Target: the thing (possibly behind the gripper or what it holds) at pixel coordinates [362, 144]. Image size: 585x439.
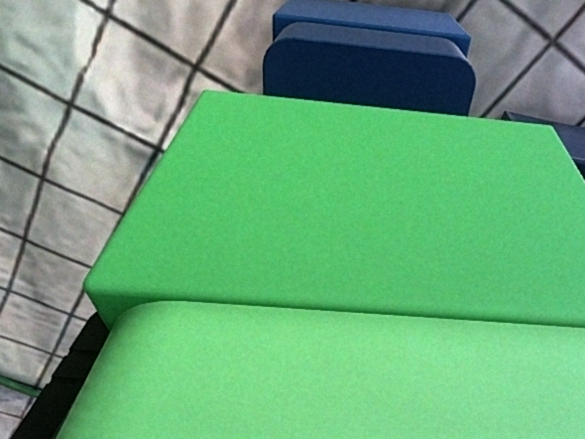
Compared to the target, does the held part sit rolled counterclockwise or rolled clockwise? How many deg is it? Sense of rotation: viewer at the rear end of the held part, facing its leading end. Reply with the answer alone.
0.3° clockwise
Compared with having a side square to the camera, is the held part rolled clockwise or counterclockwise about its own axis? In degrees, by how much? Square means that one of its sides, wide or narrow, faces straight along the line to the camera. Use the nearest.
5.7° clockwise
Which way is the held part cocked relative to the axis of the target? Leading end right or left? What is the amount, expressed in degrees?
0.5° right
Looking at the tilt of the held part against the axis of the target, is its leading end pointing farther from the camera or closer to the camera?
closer
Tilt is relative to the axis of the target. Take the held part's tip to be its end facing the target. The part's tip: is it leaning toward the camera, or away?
toward
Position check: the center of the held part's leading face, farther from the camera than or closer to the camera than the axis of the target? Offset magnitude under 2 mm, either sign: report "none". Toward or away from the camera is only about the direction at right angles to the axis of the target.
none
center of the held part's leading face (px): (363, 222)
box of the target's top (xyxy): [260, 32, 485, 228]
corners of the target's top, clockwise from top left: (260, 32), (485, 57), (440, 228), (264, 213)
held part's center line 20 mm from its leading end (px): (362, 306)
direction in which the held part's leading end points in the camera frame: [0.01, -0.64, 0.77]
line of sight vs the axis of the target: 28.5°
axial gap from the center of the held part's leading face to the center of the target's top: 36.3 mm
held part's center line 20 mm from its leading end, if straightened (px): (363, 294)
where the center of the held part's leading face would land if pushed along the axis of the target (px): (364, 145)
